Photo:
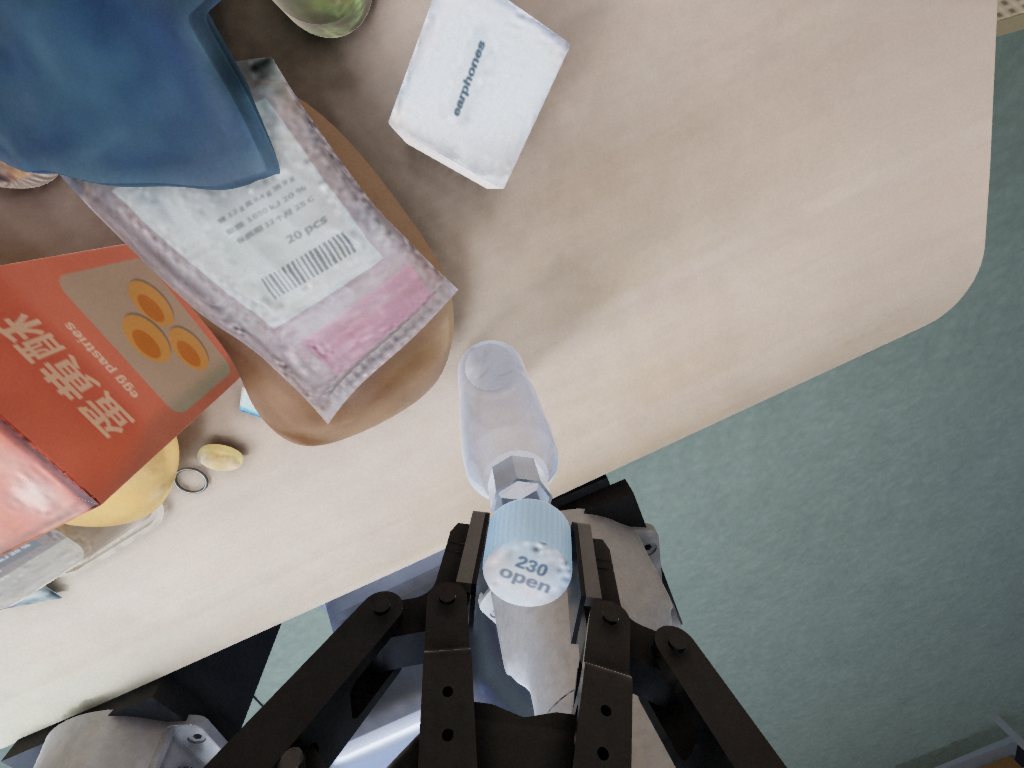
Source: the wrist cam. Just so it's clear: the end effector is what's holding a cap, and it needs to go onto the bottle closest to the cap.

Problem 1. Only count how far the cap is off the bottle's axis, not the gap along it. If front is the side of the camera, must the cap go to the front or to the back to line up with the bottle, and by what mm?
To the back, 3.4 mm.
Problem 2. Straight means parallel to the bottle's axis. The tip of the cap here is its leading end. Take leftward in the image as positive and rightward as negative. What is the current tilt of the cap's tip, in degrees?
-11°
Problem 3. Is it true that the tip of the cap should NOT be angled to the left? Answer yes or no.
no
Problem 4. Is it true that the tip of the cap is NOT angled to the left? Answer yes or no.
yes
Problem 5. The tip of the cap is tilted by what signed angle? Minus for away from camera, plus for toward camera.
-5°
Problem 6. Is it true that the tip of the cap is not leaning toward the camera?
Yes
